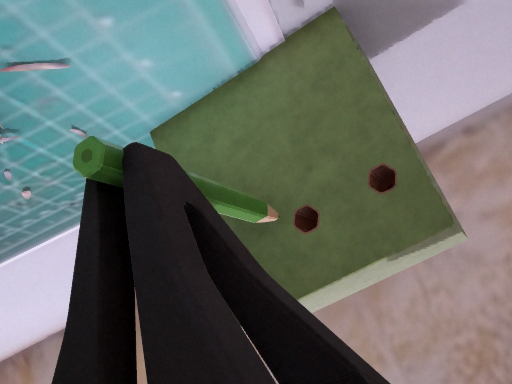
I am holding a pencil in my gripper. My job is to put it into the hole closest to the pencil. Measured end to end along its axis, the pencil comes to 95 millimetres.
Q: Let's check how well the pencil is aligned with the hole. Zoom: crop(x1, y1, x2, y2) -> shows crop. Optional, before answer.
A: crop(220, 150, 330, 260)
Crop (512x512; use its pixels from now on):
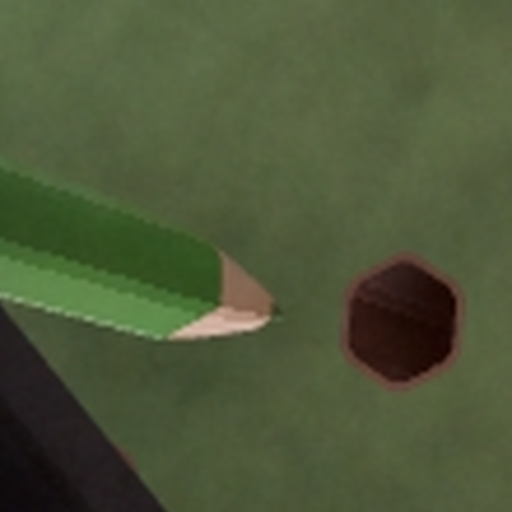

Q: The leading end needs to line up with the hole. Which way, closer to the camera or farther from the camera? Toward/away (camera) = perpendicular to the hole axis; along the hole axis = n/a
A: closer

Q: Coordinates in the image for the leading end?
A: (281, 316)

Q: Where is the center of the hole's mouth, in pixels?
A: (401, 322)

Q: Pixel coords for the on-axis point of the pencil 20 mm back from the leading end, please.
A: (167, 279)

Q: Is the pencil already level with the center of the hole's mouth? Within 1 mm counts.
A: no

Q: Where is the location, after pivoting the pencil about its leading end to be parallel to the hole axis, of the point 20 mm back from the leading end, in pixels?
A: (164, 279)

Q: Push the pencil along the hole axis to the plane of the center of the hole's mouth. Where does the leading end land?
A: (316, 327)

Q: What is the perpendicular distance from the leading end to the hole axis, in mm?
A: 6.9
